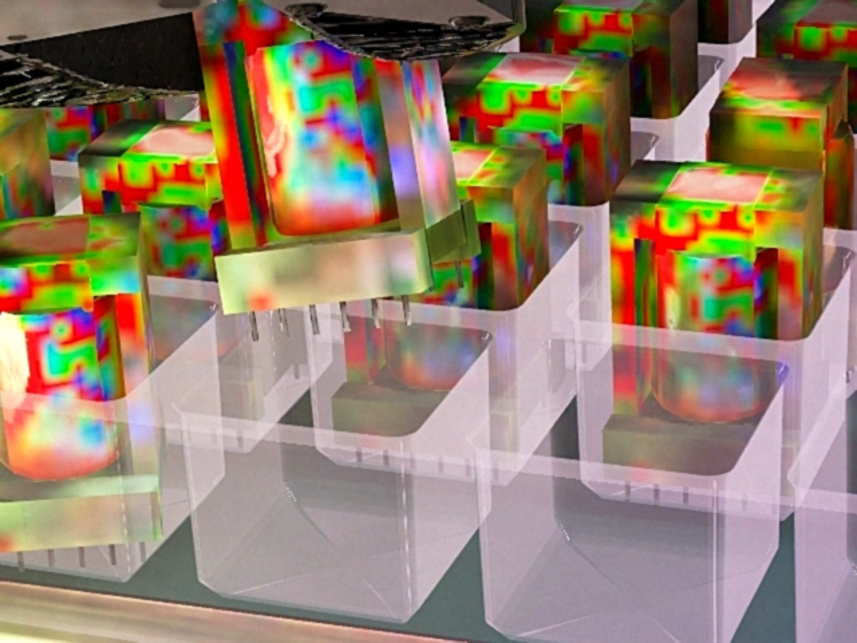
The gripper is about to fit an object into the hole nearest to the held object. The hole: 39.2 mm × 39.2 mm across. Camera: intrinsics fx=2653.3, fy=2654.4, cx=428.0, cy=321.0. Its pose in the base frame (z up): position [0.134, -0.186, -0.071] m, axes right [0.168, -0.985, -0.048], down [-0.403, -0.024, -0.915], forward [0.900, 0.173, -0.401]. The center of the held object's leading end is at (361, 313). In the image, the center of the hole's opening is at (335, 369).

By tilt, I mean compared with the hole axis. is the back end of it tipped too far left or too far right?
left
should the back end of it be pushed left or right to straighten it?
right
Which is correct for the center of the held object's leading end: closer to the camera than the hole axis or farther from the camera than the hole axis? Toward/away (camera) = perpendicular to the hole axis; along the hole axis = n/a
Farther
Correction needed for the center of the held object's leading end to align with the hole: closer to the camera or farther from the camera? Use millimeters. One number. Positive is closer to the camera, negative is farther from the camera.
3.9
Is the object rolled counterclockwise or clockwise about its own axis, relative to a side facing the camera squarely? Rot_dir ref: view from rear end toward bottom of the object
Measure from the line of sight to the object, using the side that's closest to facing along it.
Clockwise
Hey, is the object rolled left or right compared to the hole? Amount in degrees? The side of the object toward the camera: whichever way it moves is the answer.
Right, 6°
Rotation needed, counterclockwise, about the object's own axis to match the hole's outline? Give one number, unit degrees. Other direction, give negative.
-6
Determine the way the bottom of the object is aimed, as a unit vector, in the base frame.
[-0.22, -0.15, -0.96]
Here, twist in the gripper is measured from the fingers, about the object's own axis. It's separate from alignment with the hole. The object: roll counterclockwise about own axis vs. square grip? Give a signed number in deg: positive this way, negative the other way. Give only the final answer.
2
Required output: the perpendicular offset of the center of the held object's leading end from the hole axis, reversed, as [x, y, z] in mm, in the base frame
[-4.9, 3.6, 0.0]
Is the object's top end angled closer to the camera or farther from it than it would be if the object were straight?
It's angled farther from the camera.
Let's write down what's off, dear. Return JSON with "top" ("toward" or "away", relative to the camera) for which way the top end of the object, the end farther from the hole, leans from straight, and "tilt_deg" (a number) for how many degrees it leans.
{"top": "away", "tilt_deg": 15}
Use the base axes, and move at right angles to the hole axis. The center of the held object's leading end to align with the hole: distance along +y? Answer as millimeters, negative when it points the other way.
3.6
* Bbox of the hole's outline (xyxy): [164, 307, 498, 439]
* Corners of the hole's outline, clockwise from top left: (164, 409), (269, 307), (498, 332), (409, 439)
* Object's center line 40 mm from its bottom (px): (320, 63)
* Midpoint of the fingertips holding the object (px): (337, 41)
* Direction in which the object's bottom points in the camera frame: [0.15, 0.98, 0.16]
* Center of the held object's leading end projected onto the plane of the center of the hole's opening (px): (363, 357)
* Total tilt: 16°
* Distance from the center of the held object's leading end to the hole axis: 6.1 mm
